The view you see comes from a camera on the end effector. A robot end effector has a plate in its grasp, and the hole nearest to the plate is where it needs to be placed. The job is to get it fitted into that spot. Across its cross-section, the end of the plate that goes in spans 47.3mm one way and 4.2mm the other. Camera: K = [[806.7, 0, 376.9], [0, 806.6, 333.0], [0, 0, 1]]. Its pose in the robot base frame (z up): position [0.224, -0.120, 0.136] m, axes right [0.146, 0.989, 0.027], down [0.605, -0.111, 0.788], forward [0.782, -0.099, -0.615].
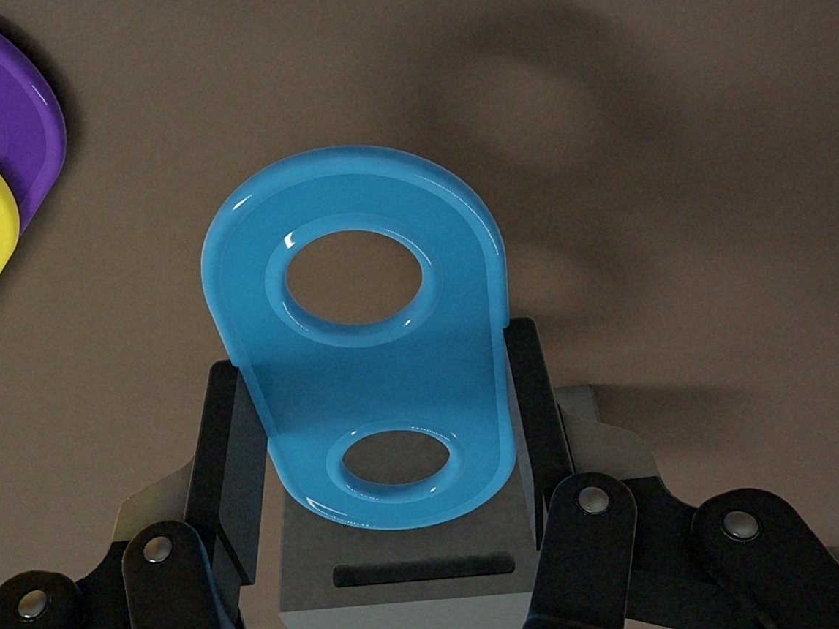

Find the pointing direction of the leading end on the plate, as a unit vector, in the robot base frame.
[0.99, 0.01, 0.12]

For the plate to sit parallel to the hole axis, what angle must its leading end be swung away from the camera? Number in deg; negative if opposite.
7

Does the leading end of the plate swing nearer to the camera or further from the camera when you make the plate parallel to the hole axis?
Further

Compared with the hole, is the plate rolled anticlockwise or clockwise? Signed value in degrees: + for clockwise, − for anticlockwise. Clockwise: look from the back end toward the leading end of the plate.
-1

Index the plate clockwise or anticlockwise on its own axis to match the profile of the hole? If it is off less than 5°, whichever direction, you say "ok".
ok
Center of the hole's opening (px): (422, 569)
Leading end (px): (411, 522)
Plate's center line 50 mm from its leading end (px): (378, 386)
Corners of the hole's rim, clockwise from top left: (332, 565), (513, 549), (517, 572), (332, 588)
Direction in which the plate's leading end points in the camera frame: [0.16, 0.70, 0.70]
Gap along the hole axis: 30.0 mm
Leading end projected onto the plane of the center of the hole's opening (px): (424, 570)
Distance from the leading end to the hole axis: 0.5 mm
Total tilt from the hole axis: 7°
